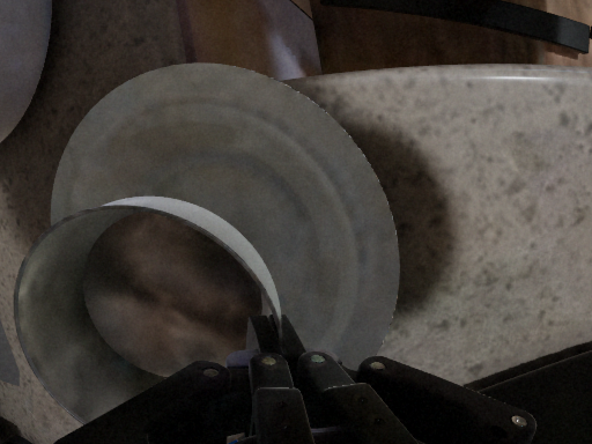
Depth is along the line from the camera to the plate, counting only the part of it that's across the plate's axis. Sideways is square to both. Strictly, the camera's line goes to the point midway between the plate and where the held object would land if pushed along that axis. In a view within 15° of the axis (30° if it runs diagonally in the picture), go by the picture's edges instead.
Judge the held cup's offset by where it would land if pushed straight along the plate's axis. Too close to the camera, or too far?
Too close.
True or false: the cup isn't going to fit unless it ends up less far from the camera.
False
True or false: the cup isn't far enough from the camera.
True
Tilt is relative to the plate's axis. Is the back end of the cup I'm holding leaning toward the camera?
Yes.
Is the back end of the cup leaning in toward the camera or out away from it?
toward
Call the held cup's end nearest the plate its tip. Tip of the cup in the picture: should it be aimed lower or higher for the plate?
lower
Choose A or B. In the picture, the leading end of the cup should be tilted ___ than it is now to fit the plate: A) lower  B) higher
A
